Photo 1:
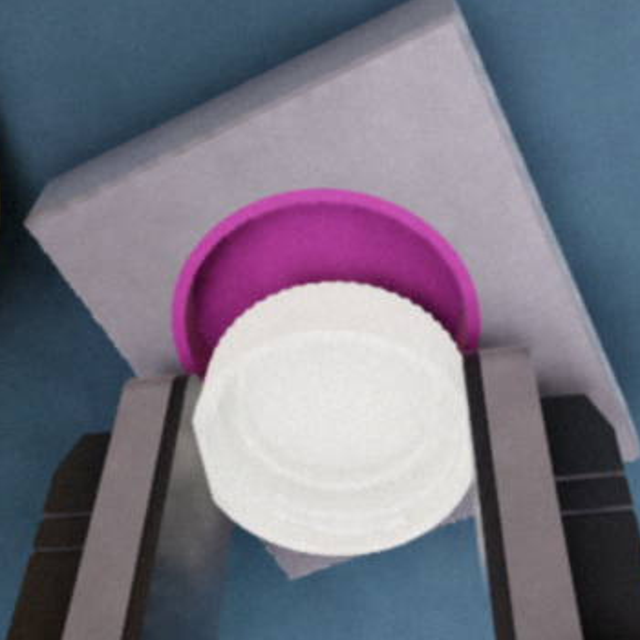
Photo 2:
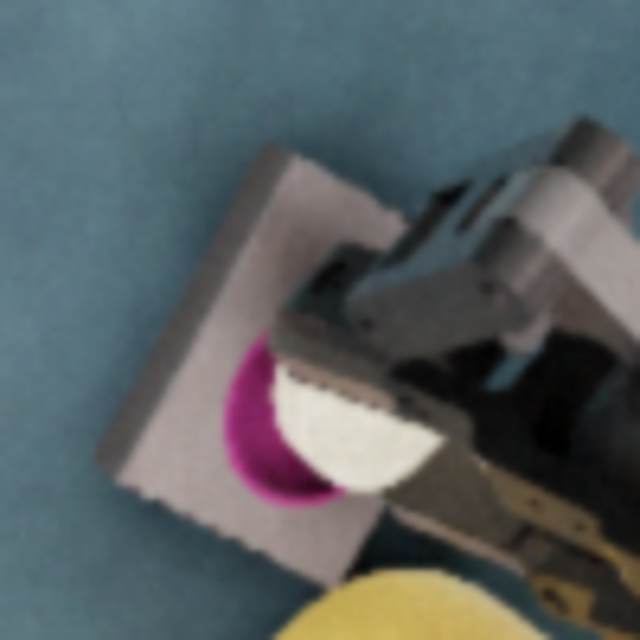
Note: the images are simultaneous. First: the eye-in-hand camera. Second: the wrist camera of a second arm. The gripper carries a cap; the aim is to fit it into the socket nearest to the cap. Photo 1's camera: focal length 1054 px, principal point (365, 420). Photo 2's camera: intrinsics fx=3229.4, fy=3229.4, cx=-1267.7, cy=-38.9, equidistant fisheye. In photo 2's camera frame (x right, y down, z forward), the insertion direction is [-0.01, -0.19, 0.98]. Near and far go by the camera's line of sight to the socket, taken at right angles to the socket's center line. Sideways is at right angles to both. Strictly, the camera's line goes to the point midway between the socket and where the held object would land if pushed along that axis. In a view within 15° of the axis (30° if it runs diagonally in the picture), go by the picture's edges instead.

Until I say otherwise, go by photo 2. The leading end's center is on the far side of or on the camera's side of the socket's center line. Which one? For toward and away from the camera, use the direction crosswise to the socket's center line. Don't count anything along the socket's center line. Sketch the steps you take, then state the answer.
Photo 2: leading end at (350, 376), socket at (316, 405)
Photo 1: leading end at (338, 391), socket at (326, 331)
Let g be the gap along the axis, d the offset away from photo 2's camera, and s the offset downward in photo 2
s ≈ -6.7 mm
In photo 2 it looks 1.9 mm out along the axis: 0.56 g + 0.83 d + 0.01 s = 1.9
In photo 1 it looks 1.8 mm across the axis (right is positive): -0.9 d - 0.43 s = 1.8
Solving: g = 1.7 mm, d = 1.2 mm
Final answer: far side
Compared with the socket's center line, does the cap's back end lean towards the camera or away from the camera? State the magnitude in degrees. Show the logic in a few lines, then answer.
If it were straight, the cap would be seen about 34° from end-on
It's seen about 35° from end-on
Its back end leans 35 - 34 = 1° away from the camera, so its leading end points towards the camera
Final answer: away, 1°
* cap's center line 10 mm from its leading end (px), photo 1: (335, 447)
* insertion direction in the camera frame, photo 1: [0.00, -0.60, 0.80]
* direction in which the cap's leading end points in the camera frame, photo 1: [0.02, -0.60, 0.80]
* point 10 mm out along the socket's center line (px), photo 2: (345, 425)
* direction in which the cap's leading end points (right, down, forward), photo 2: [-0.02, -0.20, 0.98]
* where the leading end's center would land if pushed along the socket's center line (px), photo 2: (344, 373)
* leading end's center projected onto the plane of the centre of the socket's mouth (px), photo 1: (338, 381)
